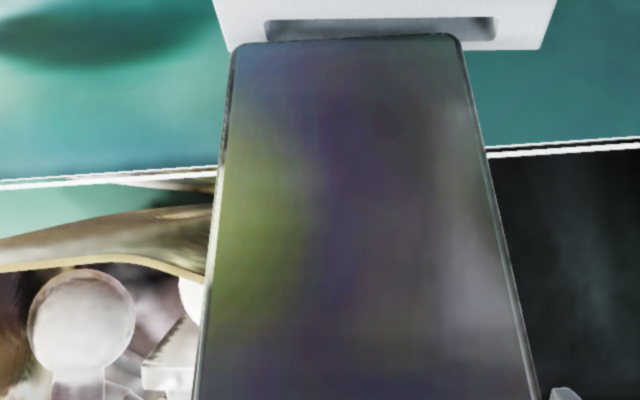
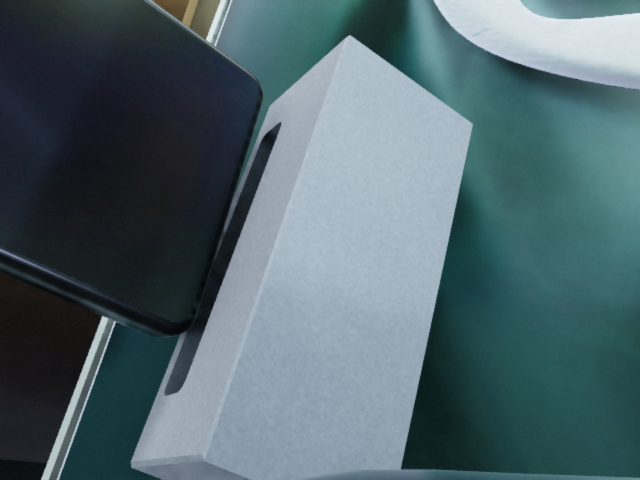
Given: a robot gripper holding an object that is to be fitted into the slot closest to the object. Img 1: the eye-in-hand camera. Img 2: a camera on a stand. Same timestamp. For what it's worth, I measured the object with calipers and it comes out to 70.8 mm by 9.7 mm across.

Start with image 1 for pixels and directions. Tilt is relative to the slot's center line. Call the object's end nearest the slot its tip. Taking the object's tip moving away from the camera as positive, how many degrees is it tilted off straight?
10°
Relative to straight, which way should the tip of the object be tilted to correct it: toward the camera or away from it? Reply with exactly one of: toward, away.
toward
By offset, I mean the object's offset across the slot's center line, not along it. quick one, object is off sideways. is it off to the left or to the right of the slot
to the left
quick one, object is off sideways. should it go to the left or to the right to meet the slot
to the right
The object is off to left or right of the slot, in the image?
Left
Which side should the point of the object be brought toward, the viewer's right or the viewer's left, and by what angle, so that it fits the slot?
The viewer's right, 4°
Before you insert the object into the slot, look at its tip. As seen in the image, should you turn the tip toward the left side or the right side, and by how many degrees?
The right side, 4 degrees
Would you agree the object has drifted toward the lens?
No
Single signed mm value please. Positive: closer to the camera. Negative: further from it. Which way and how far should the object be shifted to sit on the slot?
3.8
